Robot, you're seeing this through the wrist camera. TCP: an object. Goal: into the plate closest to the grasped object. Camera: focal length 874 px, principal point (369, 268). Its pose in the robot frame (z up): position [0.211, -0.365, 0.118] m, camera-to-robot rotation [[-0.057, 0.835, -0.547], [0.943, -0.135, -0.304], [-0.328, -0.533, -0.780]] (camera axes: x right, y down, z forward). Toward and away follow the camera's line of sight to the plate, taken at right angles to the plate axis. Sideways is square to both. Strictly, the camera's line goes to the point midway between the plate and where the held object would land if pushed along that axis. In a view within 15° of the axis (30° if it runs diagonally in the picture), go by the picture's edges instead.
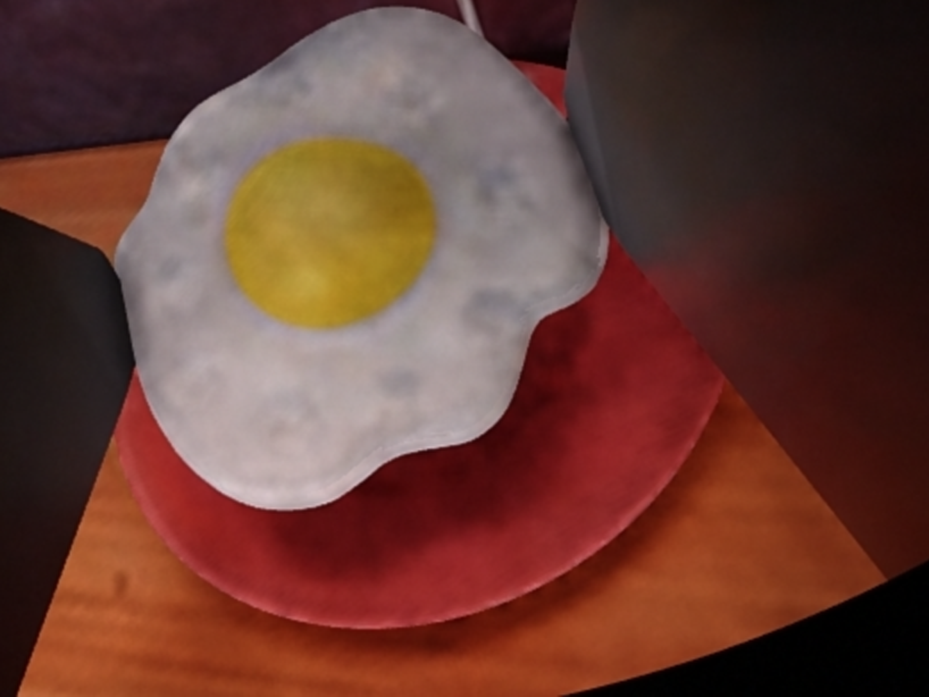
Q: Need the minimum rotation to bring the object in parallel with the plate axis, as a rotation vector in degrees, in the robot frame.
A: [7, -15, 0]
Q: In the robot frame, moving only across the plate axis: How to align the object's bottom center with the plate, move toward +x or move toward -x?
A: -x
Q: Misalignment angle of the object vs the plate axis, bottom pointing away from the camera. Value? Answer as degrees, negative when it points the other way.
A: 17
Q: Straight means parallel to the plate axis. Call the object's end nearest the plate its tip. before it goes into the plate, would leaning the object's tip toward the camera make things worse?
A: no
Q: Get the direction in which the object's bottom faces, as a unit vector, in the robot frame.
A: [-0.26, -0.12, -0.96]
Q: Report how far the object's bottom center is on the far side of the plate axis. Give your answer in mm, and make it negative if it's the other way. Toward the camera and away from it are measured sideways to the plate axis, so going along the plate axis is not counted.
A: -11.0
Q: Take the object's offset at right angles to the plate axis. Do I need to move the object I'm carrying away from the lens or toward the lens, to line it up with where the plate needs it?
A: I need to move it away from the lens.
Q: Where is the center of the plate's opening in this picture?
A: (401, 293)
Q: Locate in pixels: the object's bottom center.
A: (346, 247)
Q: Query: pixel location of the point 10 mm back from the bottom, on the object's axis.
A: (323, 215)
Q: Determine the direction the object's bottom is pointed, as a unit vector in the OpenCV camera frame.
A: [0.21, 0.31, 0.93]
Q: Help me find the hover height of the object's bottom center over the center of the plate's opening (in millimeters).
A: 28.4
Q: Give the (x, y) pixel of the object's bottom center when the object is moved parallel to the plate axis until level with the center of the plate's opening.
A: (415, 357)
